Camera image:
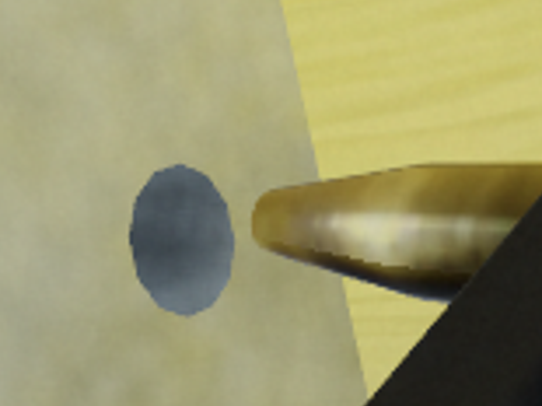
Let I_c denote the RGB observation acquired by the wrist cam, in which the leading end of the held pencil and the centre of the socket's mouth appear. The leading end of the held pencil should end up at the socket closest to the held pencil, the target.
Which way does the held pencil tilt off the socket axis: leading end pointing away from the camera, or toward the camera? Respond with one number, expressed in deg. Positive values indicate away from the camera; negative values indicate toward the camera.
5
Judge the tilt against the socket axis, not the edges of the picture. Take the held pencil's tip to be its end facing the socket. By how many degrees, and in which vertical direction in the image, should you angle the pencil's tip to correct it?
9° down
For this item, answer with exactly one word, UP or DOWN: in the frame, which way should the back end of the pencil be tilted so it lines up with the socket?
UP
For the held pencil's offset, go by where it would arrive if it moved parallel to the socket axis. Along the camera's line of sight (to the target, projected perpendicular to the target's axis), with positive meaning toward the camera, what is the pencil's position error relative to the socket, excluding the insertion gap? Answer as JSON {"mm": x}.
{"mm": 3.9}
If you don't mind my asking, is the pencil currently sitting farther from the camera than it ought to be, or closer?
closer
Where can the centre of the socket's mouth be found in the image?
(183, 239)
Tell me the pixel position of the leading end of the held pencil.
(273, 220)
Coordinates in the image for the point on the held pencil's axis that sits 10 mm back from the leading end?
(372, 226)
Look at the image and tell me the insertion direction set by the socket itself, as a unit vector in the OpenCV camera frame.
[-0.85, 0.20, 0.48]
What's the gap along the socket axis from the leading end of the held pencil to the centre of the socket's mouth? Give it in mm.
12.7 mm
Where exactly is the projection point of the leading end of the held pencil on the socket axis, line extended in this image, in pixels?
(304, 220)
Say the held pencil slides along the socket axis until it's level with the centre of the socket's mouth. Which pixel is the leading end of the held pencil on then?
(150, 240)
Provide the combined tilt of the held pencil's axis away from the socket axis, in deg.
10
